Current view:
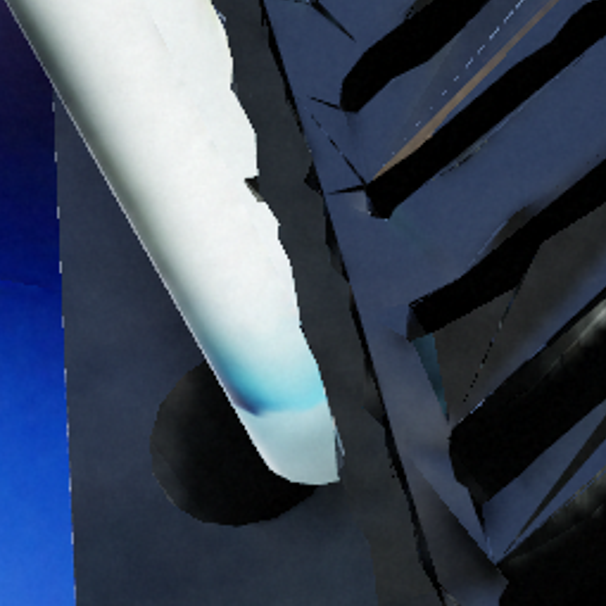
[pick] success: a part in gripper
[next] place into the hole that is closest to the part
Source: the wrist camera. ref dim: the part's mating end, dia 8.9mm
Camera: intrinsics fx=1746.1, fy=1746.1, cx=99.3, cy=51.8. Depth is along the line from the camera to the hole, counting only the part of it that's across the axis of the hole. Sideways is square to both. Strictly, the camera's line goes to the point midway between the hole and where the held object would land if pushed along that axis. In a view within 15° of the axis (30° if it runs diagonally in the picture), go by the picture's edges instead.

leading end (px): x=323, y=422
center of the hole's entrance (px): x=245, y=432
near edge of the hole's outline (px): x=290, y=511
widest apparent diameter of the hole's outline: 202 px
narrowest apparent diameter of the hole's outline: 170 px
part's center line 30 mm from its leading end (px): x=161, y=102
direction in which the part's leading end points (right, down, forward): [0.36, 0.69, 0.63]
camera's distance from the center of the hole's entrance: 11.7 cm
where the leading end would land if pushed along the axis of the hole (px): x=335, y=443
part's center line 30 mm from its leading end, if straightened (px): x=163, y=136
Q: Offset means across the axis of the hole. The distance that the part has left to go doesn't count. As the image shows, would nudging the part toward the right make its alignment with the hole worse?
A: Yes
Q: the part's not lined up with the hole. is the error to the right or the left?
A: to the right
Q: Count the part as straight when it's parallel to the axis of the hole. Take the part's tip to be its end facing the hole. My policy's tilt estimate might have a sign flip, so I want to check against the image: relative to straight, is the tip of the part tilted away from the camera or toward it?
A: The tip is tilted toward the camera.
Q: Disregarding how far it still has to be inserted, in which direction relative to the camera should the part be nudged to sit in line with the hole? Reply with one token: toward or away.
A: away
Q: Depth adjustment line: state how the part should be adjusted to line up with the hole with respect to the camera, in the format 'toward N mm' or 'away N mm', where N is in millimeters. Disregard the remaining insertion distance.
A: away 4.1 mm
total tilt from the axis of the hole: 5 deg
